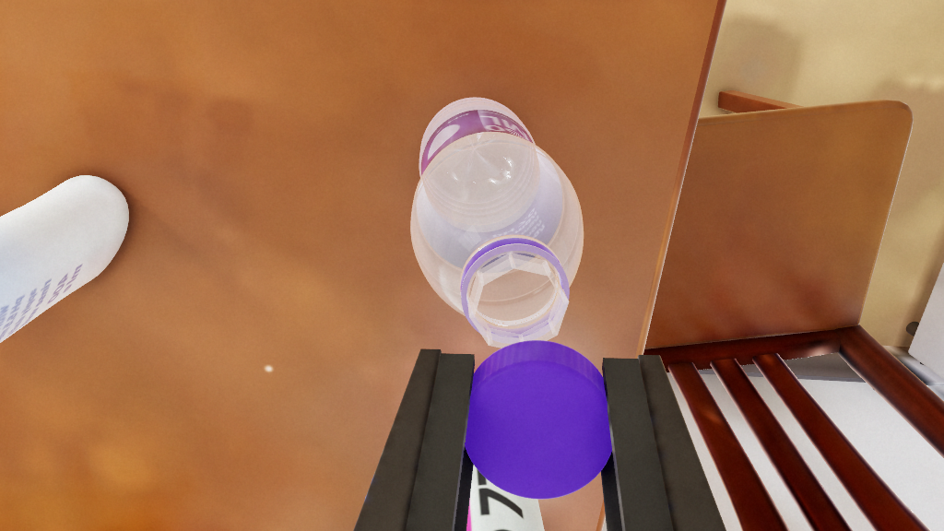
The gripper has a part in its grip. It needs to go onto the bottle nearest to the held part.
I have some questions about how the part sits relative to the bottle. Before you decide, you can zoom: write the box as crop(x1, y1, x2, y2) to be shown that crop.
crop(400, 151, 780, 531)
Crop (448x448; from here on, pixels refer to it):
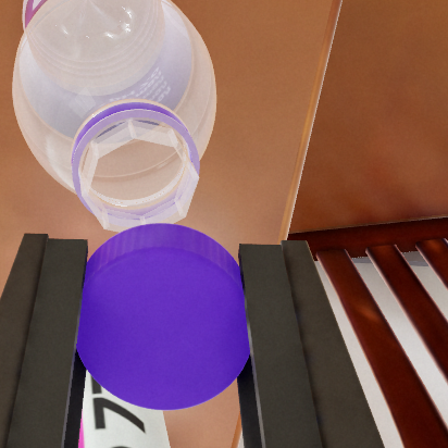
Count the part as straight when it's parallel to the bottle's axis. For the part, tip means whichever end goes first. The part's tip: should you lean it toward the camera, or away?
toward
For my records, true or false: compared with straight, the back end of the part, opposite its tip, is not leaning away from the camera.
True
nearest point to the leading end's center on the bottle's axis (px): (163, 267)
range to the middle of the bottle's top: 16.5 cm
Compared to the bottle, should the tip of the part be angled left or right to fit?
Left.
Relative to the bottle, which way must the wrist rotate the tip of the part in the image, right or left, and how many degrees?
Left, 6 degrees
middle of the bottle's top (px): (140, 186)
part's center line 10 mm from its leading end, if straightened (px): (170, 336)
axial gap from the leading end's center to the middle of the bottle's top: 34.1 mm
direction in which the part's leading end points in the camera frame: [0.10, -0.24, 0.96]
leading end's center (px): (161, 302)
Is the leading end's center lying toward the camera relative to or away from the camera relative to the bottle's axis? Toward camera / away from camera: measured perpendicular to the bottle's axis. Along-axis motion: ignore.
away
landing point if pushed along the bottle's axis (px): (139, 216)
